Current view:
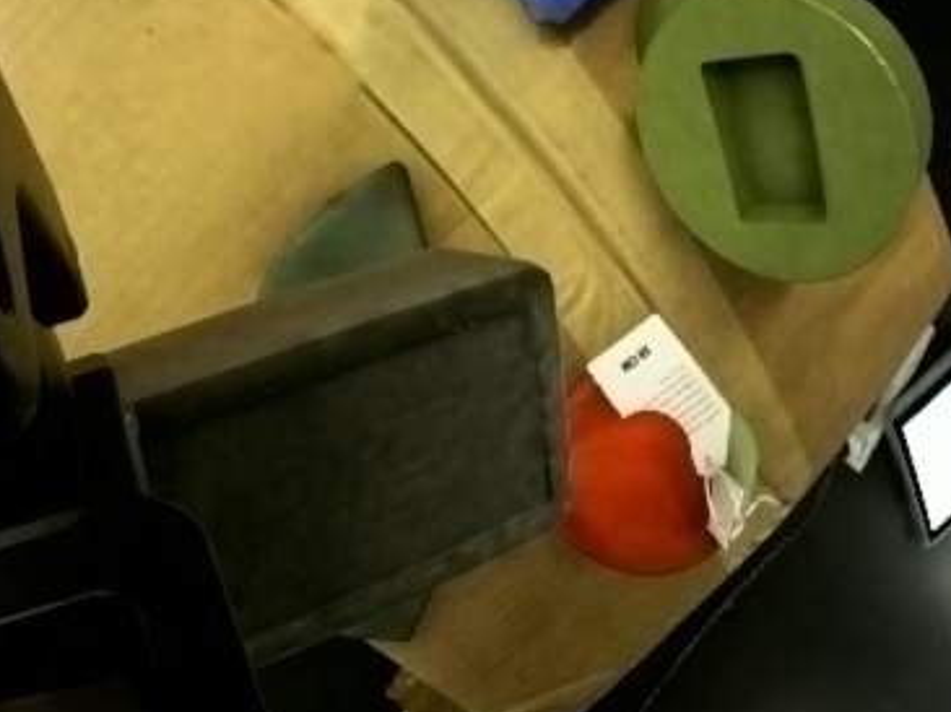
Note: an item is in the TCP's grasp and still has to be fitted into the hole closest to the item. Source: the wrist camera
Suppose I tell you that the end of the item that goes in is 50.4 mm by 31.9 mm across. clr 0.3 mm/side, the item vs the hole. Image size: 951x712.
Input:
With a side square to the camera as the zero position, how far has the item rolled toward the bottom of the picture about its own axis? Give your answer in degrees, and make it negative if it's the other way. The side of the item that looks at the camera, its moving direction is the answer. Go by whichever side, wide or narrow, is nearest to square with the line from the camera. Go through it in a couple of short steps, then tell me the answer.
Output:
Across its leading end, its midline runs from [499, 255] to [532, 488]
Square to the camera, that would run from [468, 262] to [565, 496]
So it's rolled about 27° toward the bottom of the picture
Answer: 27

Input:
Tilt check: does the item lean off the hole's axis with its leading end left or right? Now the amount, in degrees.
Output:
16 degrees right

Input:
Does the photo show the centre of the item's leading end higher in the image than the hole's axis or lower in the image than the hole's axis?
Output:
lower

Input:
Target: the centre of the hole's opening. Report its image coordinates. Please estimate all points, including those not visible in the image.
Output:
[767, 142]

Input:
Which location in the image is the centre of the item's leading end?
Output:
[518, 378]

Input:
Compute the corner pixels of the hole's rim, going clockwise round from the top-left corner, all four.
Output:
[697, 63], [797, 51], [832, 224], [738, 222]

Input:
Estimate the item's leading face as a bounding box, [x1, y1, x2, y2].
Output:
[452, 247, 581, 516]

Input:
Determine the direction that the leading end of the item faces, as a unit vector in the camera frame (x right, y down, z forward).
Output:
[0.91, -0.34, 0.26]

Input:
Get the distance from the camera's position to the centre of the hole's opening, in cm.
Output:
23.7 cm

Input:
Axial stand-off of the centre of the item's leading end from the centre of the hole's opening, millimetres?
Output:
124.2 mm

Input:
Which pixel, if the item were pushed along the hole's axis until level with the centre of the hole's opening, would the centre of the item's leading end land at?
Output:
[762, 146]

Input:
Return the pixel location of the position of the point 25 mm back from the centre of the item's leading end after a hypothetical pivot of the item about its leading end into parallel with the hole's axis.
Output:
[428, 458]
